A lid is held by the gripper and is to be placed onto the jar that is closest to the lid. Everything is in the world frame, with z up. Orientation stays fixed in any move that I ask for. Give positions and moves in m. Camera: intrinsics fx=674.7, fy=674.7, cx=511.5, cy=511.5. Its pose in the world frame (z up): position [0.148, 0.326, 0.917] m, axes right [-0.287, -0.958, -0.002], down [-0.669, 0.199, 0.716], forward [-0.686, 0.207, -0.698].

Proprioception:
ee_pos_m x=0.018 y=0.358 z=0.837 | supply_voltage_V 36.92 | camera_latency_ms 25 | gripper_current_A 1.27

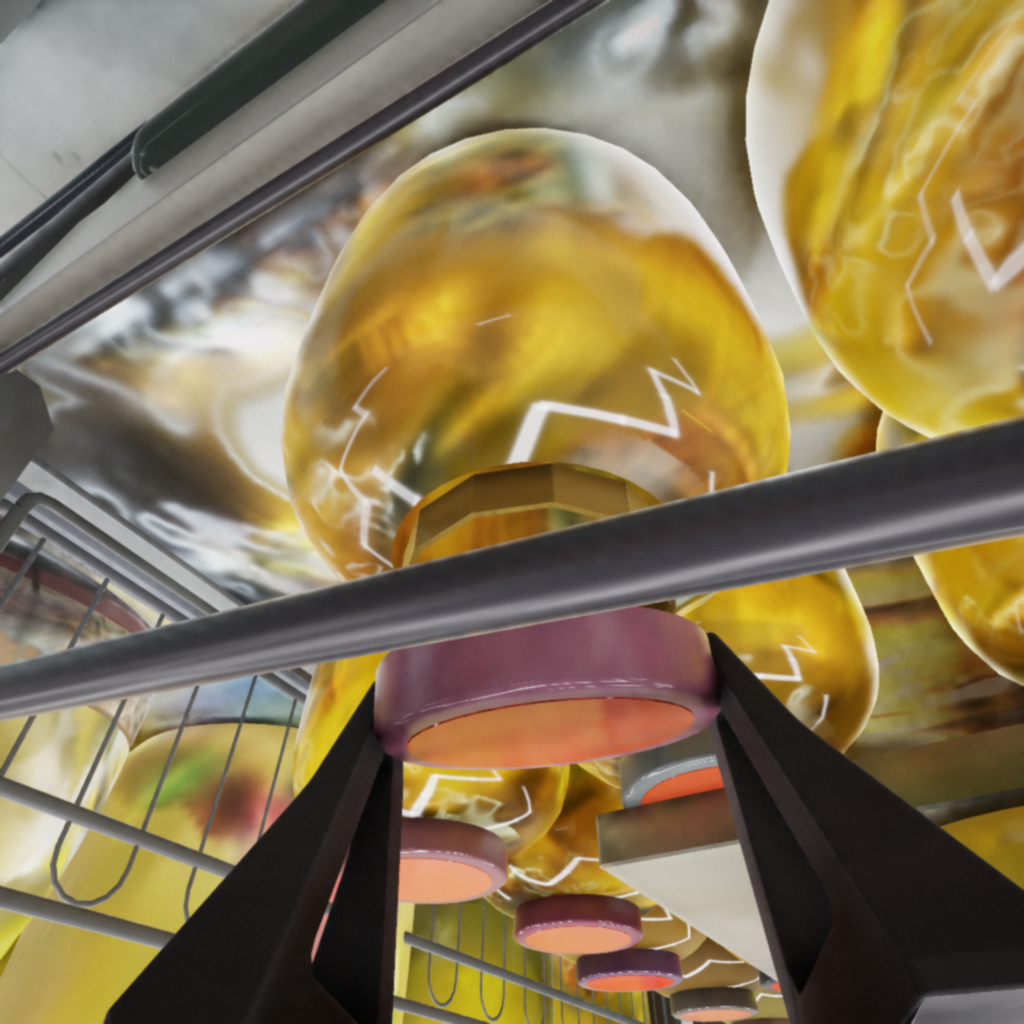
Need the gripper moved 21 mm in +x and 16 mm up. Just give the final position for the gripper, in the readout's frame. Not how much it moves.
x=0.039 y=0.358 z=0.853
